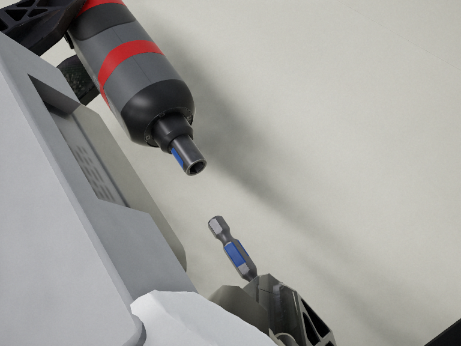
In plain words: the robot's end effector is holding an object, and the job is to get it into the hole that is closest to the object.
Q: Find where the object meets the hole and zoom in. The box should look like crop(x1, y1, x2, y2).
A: crop(120, 140, 270, 290)
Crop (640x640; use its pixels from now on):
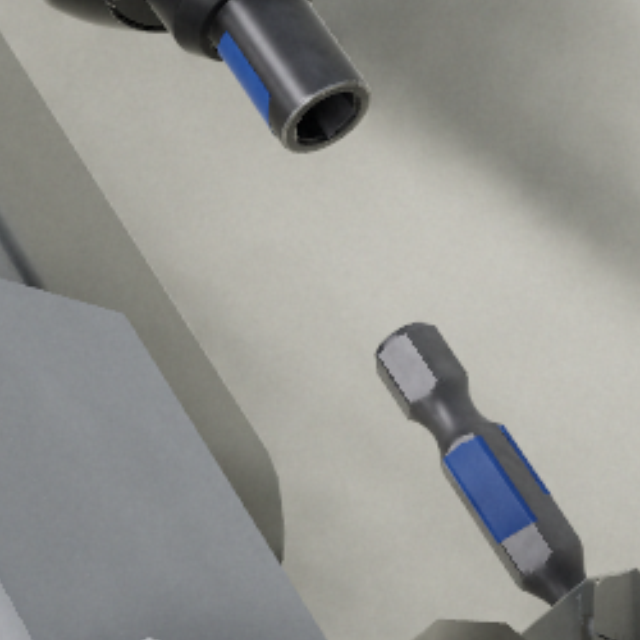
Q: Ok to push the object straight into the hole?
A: No. Move the object 6.2 mm to the right and 2.2 mm toward the viewer. Then slide it straight in.
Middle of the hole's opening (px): x=327, y=118
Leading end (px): x=399, y=340
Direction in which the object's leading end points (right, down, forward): [-0.53, -0.73, 0.43]
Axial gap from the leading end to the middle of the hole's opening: 22.7 mm
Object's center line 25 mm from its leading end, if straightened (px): x=546, y=558
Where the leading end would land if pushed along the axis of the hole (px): x=281, y=163
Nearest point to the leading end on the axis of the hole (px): x=449, y=294
